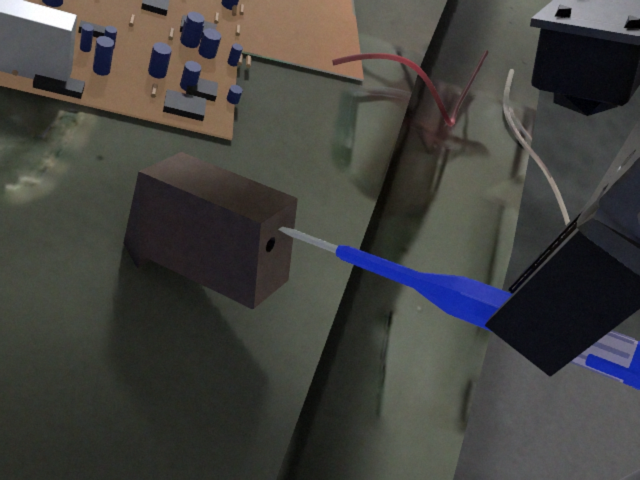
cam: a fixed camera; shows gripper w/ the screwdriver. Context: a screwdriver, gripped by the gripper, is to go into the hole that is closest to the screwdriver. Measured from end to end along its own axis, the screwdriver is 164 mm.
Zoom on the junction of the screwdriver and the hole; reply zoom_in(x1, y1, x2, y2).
zoom_in(230, 180, 330, 280)
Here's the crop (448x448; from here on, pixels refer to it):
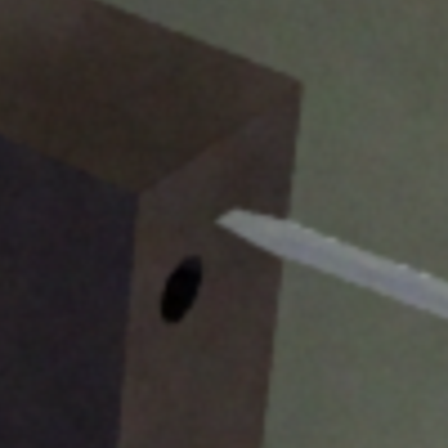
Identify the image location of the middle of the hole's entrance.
(181, 290)
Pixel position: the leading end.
(224, 215)
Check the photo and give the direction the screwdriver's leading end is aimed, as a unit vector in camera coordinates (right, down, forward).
[-0.85, -0.32, 0.42]
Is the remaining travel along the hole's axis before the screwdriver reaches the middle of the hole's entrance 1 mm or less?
yes
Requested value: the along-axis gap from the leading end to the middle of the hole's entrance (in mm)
0.4 mm
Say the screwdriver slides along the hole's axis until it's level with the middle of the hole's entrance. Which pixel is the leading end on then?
(220, 213)
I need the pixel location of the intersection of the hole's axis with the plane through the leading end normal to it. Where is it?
(185, 292)
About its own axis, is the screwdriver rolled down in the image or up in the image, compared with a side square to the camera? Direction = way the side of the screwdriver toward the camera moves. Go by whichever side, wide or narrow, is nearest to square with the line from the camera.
down
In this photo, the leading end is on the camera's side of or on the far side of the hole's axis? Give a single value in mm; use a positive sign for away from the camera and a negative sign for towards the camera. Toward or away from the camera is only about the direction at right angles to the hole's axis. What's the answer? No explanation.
1.1
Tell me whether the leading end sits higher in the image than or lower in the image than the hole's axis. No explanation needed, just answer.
higher
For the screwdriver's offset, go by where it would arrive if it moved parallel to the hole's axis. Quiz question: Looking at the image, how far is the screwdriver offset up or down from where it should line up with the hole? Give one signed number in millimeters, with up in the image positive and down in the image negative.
+7.7 mm
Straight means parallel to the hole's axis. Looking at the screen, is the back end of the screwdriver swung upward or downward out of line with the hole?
upward
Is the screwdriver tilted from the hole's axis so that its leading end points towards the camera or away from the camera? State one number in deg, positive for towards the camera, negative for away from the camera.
-2.4
